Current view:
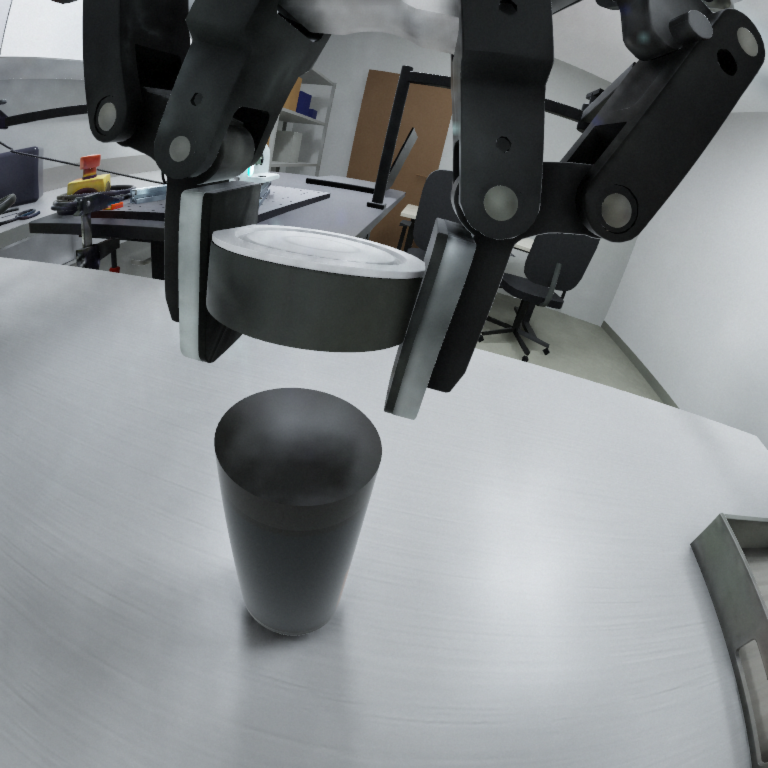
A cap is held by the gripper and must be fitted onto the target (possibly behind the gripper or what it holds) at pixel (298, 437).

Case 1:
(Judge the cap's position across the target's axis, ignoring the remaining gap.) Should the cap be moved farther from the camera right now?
No
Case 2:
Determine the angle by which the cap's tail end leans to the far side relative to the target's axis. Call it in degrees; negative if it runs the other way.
5
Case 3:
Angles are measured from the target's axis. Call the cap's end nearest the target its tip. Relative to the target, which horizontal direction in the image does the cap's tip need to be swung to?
Right
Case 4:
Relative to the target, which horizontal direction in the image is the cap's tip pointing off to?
Left
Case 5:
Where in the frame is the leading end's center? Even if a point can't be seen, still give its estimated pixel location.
(310, 307)
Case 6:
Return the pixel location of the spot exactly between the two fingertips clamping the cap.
(303, 373)
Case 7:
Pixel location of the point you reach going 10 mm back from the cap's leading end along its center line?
(318, 257)
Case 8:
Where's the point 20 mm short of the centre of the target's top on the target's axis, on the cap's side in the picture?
(305, 366)
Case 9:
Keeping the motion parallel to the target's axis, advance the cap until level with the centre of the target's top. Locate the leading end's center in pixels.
(297, 430)
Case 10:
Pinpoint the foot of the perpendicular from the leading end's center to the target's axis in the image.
(311, 312)
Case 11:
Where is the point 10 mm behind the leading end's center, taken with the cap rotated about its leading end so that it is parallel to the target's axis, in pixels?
(317, 258)
